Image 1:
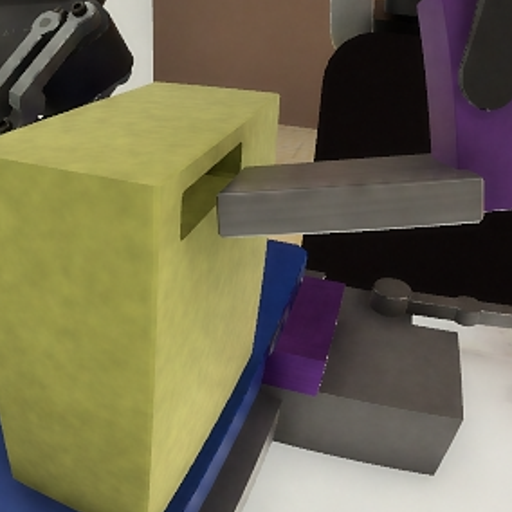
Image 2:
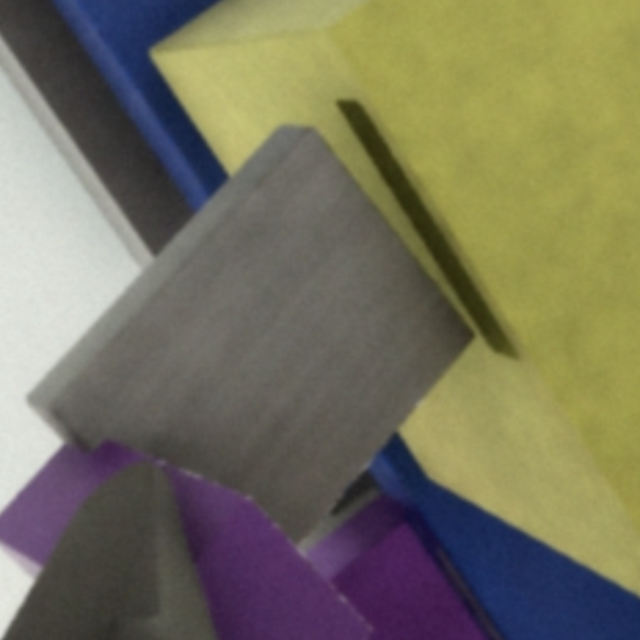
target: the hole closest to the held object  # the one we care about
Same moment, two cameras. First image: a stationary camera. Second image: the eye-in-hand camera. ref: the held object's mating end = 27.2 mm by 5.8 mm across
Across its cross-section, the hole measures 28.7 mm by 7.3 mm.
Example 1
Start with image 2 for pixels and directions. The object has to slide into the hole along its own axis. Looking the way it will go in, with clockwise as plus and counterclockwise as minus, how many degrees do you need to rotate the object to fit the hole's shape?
-10°
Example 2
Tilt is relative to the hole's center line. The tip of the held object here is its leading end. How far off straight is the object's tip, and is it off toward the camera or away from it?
7°, away from the camera
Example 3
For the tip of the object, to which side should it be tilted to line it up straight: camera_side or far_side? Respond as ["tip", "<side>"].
["tip", "camera_side"]
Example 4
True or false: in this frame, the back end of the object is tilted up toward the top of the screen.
False
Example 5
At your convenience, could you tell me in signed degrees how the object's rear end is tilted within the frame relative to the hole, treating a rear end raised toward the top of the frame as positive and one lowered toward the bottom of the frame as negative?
-12°
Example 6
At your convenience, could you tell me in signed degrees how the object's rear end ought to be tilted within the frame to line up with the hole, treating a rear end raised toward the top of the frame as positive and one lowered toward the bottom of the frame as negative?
+12°
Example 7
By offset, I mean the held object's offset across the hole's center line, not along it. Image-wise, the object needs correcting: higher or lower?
Lower
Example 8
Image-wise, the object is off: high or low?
High
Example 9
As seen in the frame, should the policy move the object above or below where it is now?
Below
